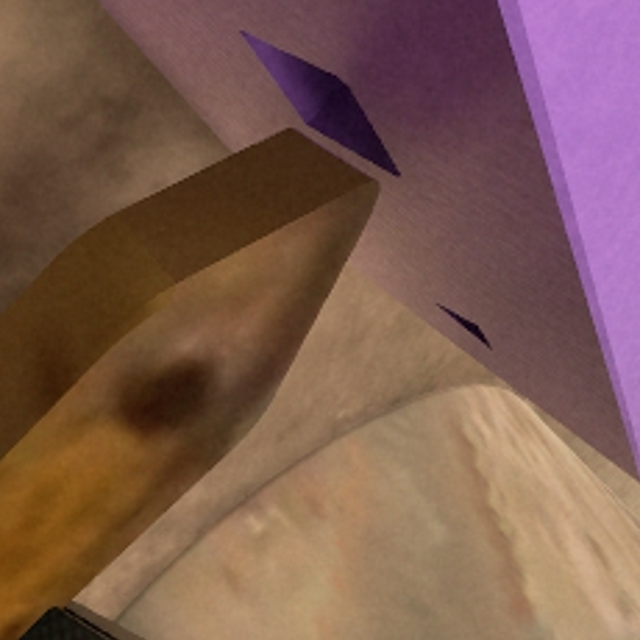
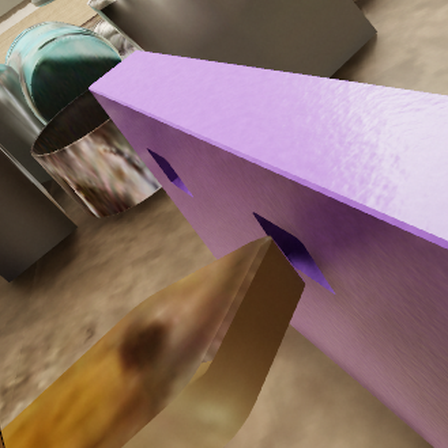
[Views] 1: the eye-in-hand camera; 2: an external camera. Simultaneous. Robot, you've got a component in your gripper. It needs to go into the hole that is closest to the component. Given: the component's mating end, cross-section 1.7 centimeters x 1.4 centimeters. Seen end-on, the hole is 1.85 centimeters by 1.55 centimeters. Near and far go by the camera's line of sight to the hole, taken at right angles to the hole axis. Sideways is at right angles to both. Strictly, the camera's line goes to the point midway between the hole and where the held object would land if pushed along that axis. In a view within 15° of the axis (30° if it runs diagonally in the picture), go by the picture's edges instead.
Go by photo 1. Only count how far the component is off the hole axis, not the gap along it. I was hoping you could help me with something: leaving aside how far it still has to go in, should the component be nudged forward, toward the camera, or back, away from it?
forward
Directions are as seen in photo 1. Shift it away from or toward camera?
Toward
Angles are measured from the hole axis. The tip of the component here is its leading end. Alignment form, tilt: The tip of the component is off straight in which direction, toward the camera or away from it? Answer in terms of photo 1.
The tip is off straight by 2° toward the camera.
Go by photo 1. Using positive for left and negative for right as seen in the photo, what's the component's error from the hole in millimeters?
-4.8 mm
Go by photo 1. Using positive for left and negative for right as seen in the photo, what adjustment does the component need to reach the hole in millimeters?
+4.8 mm
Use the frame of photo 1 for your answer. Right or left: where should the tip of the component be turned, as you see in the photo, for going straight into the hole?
left
